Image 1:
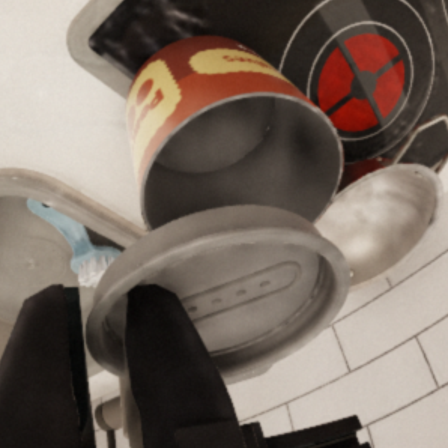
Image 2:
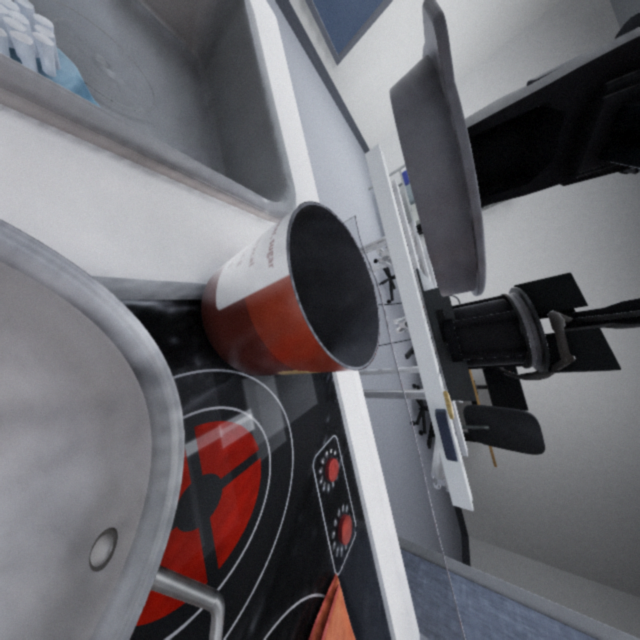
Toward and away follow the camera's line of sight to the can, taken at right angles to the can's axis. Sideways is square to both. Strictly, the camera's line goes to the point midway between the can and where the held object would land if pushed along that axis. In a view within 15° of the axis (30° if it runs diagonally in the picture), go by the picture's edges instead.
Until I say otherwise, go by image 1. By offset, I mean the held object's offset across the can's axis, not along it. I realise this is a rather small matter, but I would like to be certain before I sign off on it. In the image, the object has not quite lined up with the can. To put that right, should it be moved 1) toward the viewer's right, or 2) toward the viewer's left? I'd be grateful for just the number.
1
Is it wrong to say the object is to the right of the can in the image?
Yes
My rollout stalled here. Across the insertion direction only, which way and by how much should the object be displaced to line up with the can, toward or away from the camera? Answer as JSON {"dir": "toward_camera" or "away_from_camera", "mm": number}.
{"dir": "toward_camera", "mm": 1}
